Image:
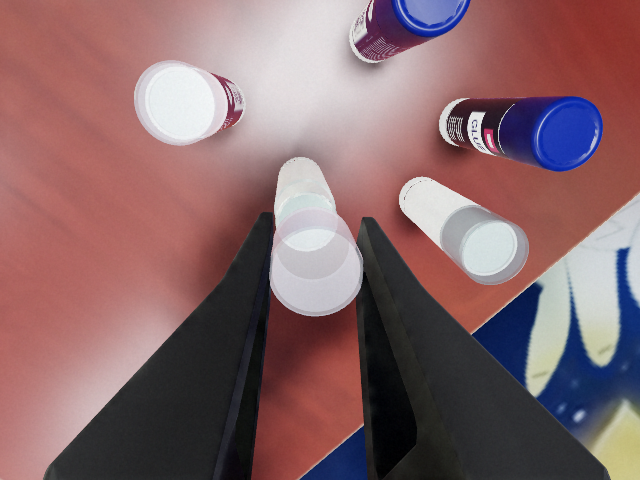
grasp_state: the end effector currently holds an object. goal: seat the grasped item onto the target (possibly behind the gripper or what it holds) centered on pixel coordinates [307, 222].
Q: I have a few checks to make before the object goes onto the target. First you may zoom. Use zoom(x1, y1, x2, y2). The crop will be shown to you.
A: zoom(220, 180, 380, 340)
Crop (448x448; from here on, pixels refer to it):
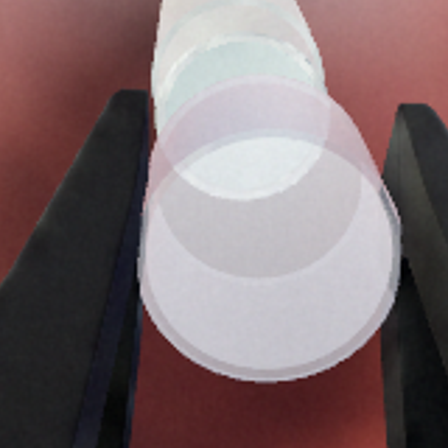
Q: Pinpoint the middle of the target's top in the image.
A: x=243, y=118
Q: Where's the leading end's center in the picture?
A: x=259, y=182
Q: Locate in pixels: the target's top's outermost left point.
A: x=156, y=132
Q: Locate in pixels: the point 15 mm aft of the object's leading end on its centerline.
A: x=266, y=226
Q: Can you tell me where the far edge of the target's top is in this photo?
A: x=256, y=200
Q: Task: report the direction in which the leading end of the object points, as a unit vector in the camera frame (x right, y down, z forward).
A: [-0.06, -0.28, 0.96]
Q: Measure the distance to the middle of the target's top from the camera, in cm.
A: 15.1 cm
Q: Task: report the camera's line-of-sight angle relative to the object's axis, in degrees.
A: 17.3
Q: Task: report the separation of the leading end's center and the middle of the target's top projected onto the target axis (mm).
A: 19.6
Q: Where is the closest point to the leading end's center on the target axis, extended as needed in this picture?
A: x=250, y=165
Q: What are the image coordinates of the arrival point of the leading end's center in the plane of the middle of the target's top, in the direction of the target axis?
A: x=251, y=133
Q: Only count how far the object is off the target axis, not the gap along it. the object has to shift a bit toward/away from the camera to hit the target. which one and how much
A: toward, 2.1 mm
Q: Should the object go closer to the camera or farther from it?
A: Closer
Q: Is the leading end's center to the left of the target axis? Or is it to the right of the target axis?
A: Right
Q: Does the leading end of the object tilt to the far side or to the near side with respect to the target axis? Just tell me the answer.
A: Far side
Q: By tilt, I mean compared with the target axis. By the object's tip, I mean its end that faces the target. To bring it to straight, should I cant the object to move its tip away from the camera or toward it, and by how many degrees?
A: Tip toward the camera, 1.8°
